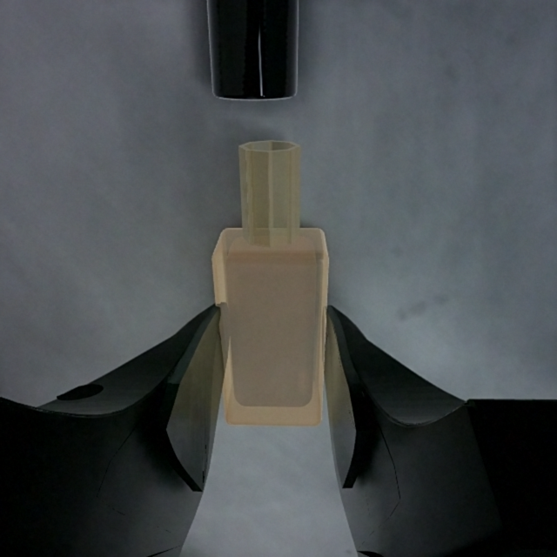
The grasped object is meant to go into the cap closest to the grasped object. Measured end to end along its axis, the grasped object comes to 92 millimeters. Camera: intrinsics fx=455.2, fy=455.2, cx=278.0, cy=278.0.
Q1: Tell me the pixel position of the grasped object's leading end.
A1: (269, 145)
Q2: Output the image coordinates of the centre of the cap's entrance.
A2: (255, 96)
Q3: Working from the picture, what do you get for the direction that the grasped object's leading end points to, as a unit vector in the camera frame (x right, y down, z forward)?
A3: [-0.01, -0.89, -0.45]
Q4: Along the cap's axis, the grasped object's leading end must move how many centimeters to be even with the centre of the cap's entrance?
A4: 1.25 cm
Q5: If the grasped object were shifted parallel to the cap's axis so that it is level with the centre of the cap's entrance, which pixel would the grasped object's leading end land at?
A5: (269, 96)
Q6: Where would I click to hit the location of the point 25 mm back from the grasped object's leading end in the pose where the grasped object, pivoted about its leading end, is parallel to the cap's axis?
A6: (270, 232)
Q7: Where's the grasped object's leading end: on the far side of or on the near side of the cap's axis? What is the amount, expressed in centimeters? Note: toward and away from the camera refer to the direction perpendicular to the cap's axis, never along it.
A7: Can't tell exactly from this view: somewhere between 0.30 cm to the near side and 0.80 cm to the far side. I'd look again from closer, or from another side.
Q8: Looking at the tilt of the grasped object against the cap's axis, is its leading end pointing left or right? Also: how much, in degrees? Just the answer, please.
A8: 0.5° left
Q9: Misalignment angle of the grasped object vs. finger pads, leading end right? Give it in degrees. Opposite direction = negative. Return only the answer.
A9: -0.1
